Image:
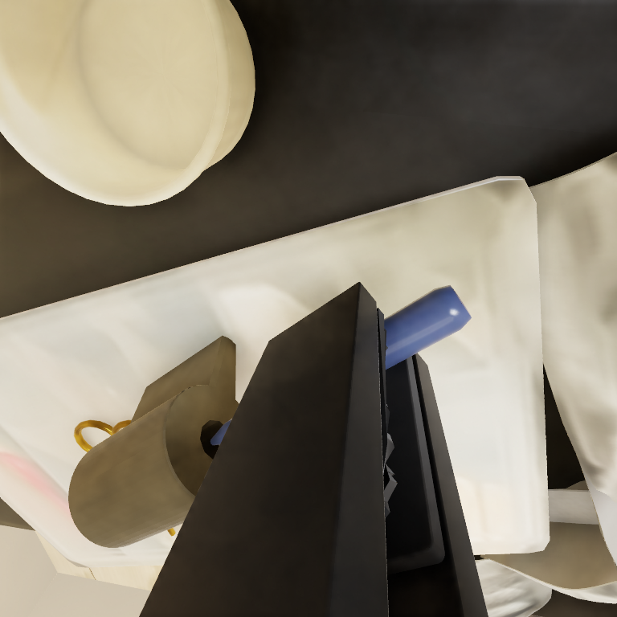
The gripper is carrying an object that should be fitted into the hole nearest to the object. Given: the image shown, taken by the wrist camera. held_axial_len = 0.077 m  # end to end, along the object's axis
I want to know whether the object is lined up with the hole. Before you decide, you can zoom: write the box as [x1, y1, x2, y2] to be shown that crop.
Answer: [160, 370, 270, 480]
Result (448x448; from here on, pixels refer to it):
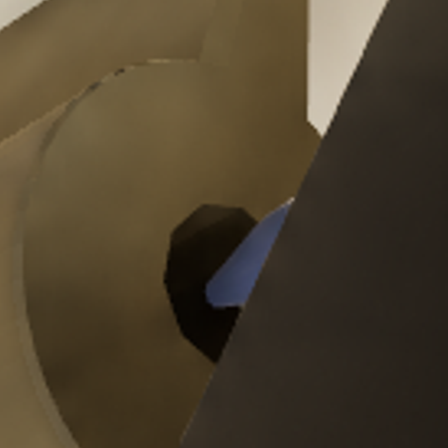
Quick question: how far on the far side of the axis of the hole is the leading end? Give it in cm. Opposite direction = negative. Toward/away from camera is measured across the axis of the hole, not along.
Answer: -0.37
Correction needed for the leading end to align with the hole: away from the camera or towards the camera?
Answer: Away
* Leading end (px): x=216, y=293
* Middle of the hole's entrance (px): x=232, y=285
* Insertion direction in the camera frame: [-0.78, 0.49, 0.39]
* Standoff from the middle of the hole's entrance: 0.20 cm
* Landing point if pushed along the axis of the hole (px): x=197, y=303
